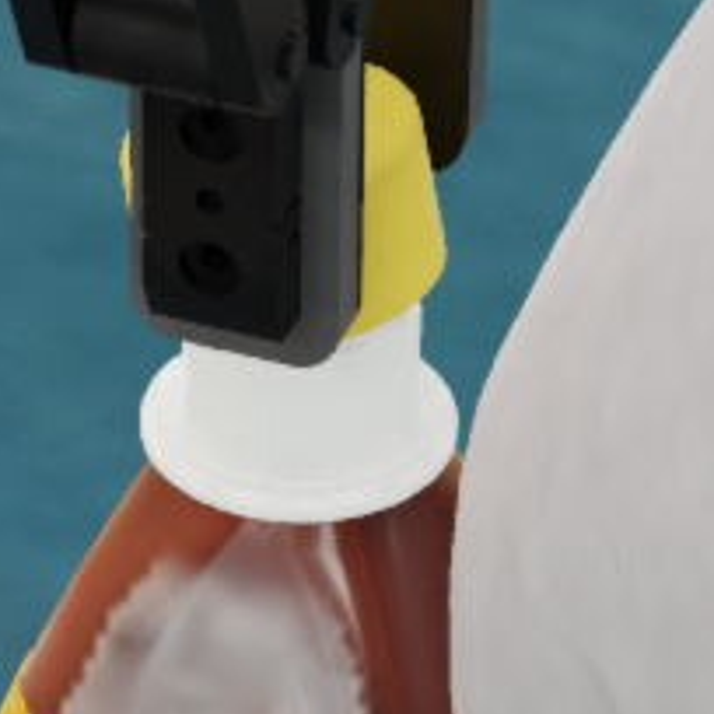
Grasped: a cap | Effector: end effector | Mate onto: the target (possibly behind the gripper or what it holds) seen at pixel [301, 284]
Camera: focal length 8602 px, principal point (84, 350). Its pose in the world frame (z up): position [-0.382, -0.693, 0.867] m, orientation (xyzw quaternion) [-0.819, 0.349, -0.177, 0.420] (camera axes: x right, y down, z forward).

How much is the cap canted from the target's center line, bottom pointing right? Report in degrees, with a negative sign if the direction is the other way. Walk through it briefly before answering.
Bottom at (294, 272)
10 mm back along its center line: (279, 188)
If it were straight, that would be at (295, 191)
The difference has a component of 16.4 px left
At about 9.95 px/mm, that's 16.4 / 9.95 = 1.6 mm
Its rear end leans asin(1.6 / 10) = 9° that way, so its bottom points right
Answer: +9
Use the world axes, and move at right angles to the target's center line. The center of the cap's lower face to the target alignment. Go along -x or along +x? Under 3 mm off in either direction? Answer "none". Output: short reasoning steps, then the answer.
Move right ≈ 0.7 mm, along [0.67, -0.74, 0.00]
Move to the far side ≈ 7.8 mm, along [0.74, 0.67, 0.00]
x: 0.7 × 0.67 + 7.8 × 0.74 = 6.2 mm
Answer: +x
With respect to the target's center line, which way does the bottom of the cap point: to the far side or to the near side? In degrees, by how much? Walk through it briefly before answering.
If it were straight, the cap would be seen about 55° from end-on
It's seen about 60° from end-on
Its rear end leans 60 - 55 = 5° to the far side, so its bottom points to the near side
Answer: 5 degrees to the near side
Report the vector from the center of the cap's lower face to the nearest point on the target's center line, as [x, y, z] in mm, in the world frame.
[6.2, 4.8, 0.0]
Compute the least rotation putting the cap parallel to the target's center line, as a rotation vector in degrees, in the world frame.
[10, 3, 0]
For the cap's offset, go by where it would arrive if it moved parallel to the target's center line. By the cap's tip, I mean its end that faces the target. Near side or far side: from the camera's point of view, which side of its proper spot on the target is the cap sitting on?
Near side
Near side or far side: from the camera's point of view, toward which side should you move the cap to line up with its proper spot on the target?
Far side
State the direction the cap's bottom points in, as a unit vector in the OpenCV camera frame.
[0.16, 0.84, 0.51]
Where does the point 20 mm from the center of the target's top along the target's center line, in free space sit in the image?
(303, 123)
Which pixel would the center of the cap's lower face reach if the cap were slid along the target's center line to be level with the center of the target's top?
(293, 329)
